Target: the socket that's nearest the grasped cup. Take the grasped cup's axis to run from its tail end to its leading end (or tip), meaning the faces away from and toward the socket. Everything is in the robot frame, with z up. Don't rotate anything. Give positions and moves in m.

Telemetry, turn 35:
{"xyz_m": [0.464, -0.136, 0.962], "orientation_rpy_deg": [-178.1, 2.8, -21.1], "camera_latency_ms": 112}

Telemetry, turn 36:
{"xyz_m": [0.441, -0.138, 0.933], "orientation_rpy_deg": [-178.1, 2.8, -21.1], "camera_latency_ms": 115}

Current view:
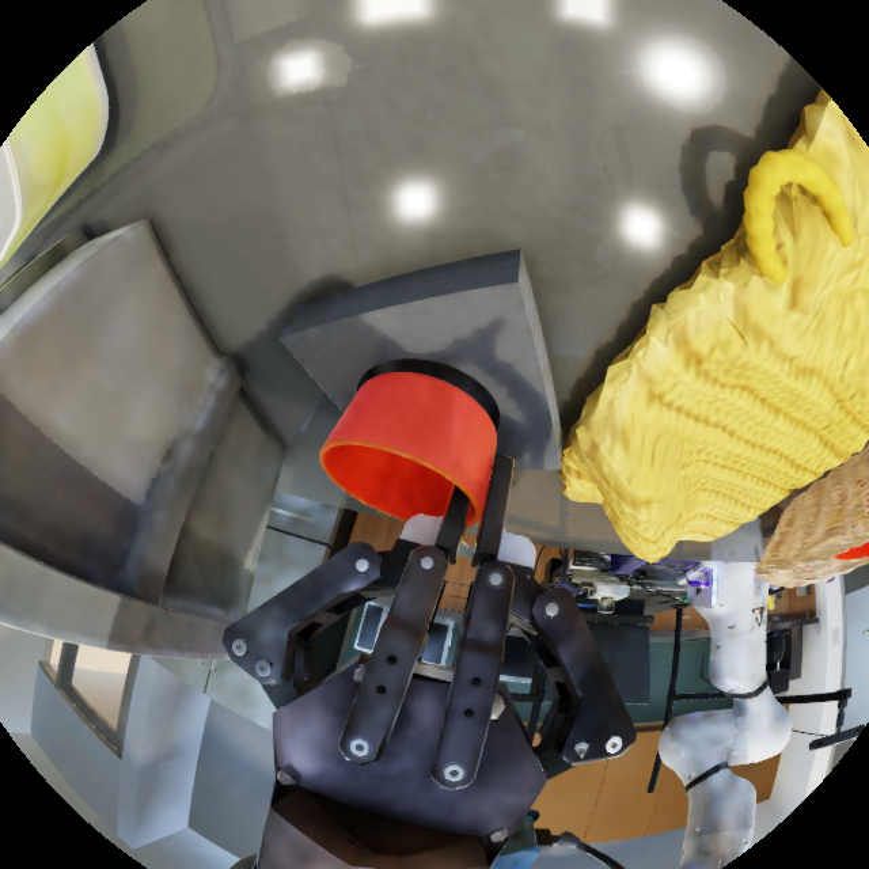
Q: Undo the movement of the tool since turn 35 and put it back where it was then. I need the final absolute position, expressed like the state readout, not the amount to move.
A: [0.464, -0.136, 0.962]

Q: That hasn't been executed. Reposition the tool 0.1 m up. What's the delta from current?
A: [0.000, 0.000, 0.100]

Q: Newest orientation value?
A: [-178.1, 2.8, -21.1]
